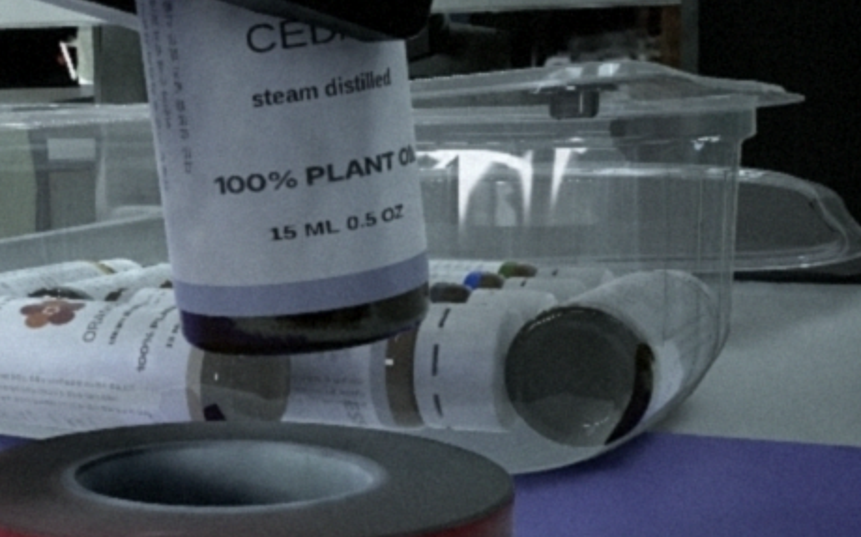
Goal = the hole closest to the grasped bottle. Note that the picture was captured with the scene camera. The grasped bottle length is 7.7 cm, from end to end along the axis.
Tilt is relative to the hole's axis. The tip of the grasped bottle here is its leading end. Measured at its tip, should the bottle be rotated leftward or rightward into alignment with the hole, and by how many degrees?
Leftward, 5.6°
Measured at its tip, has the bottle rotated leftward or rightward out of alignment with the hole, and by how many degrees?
Rightward, 5.6°
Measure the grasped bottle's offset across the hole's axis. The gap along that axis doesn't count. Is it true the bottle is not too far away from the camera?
No
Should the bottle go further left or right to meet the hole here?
left
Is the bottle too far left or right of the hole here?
right
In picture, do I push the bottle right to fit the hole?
No
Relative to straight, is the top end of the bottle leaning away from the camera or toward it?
It leans 4.5 degrees toward the camera.
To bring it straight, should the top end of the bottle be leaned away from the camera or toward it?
Lean it 4.5 degrees away from the camera.
